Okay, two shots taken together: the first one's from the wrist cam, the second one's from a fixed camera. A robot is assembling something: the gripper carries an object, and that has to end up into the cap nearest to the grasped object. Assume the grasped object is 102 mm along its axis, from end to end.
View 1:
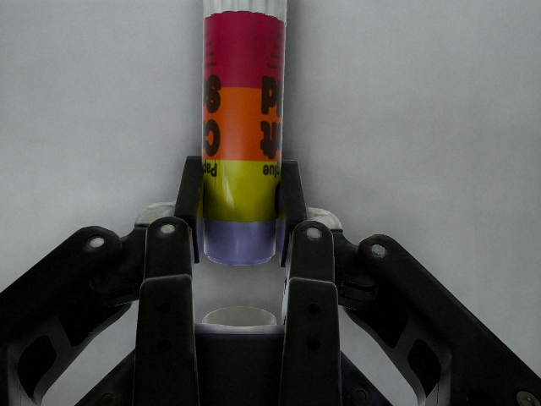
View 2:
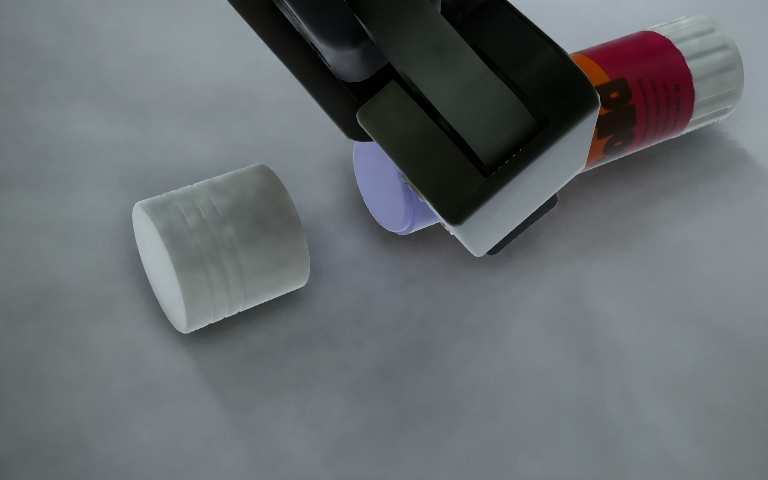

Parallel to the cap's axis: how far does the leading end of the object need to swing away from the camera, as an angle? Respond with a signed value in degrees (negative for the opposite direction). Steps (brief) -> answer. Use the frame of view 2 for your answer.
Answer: Leading end at (377, 183)
50 mm back along its center line: (550, 121)
If it were straight, that would be at (548, 121)
The difference has a component of 1.7 px nearer to the camera
At about 2.34 px/mm, that's 1.7 / 2.34 = 0.7 mm
Its rear end leans asin(0.7 / 50) = 1° that way, so its leading end points further from the camera
Final answer: -1
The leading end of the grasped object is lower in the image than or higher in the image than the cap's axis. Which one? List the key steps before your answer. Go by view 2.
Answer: Leading end at (377, 183), cap at (278, 225)
Gap along the axis ≈ 25.6 mm
Pushed straight in, it lands at (278, 218)
Its miss has a component of 6.4 px toward the top of the picture
Scale that way ≈ 4.54 px/mm
Offset = 6.4 / 4.54 = 1.4 mm
Final answer: higher
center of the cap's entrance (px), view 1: (239, 319)
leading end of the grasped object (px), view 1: (239, 257)
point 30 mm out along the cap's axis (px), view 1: (240, 244)
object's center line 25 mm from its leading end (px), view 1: (241, 191)
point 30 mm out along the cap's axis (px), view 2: (393, 183)
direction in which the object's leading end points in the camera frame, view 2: [-0.86, 0.33, -0.40]
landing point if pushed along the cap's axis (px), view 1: (239, 321)
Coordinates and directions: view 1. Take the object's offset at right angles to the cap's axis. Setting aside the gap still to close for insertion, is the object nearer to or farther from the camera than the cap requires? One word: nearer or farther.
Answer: nearer
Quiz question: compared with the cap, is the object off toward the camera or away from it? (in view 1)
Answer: Toward it
